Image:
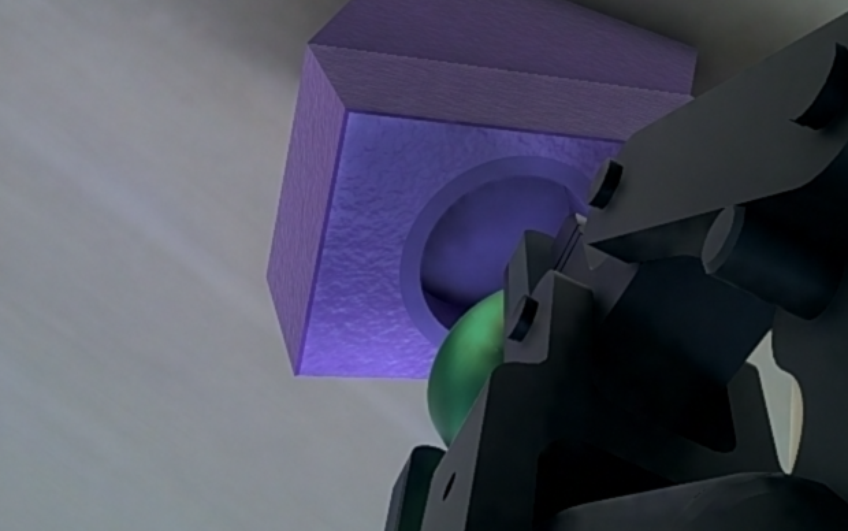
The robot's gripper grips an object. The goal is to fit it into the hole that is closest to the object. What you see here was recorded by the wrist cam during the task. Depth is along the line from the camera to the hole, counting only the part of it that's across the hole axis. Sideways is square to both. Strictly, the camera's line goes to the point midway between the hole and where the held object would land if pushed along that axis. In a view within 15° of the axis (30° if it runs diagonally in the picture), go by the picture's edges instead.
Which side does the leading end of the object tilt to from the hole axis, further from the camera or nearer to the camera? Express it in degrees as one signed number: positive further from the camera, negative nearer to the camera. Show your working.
If it were straight, the object would be seen about 38° from end-on
It's seen about 41° from end-on
Its tail end leans 41 - 38 = 3° further from the camera, so its leading end points nearer to the camera
Final answer: -3
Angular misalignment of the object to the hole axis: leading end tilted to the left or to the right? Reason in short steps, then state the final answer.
Leading end at (521, 369)
10 mm back along its center line: (549, 406)
If it were straight, that would be at (544, 406)
The difference has a component of 4.2 px to the right
At about 6.93 px/mm, that's 4.2 / 6.93 = 0.6 mm
Its tail end leans asin(0.6 / 10) = 3° that way, so its leading end points to the left
Final answer: Left
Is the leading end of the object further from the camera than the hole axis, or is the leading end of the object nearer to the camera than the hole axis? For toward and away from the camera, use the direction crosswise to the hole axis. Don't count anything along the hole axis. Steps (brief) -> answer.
Leading end at (521, 369), hole at (510, 262)
Gap along the axis ≈ 35.6 mm
Pushed straight in, it lands at (456, 265)
Its miss has a component of 27.7 px nearer to the camera
Scale that way ≈ 4.67 px/mm
Offset = 27.7 / 4.67 = 5.9 mm
Final answer: Nearer
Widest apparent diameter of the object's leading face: 208 px
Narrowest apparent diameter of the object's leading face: 157 px
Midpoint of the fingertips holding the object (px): (525, 402)
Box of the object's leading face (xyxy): [424, 277, 613, 456]
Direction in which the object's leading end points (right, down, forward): [-0.39, -0.37, 0.84]
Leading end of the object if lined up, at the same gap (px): (584, 363)
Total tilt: 5°
